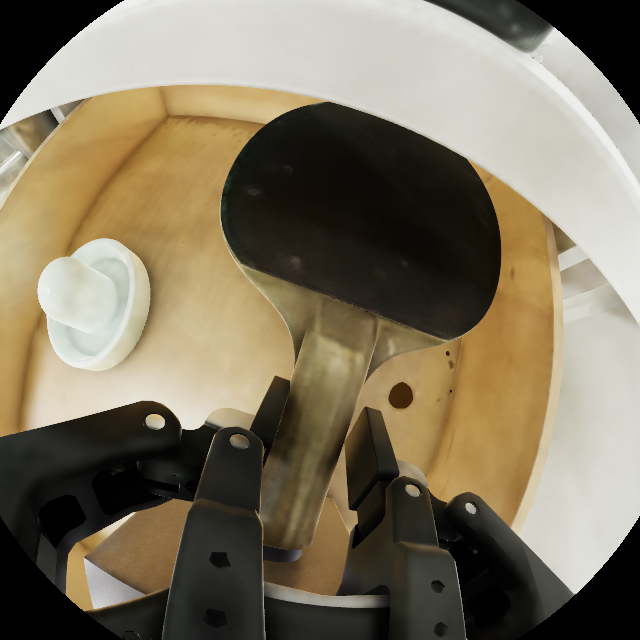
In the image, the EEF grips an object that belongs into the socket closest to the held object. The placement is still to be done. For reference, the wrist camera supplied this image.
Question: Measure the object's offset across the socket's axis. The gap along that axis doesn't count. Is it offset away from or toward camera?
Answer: Toward
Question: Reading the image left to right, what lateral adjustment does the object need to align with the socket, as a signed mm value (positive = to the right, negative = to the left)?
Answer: -2.6 mm
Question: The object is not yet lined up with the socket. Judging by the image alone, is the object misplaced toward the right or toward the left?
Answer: Toward the right
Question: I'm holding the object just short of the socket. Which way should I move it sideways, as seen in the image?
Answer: Left.
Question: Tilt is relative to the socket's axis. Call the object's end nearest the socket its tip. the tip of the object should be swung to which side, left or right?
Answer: right
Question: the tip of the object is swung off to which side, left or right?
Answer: left
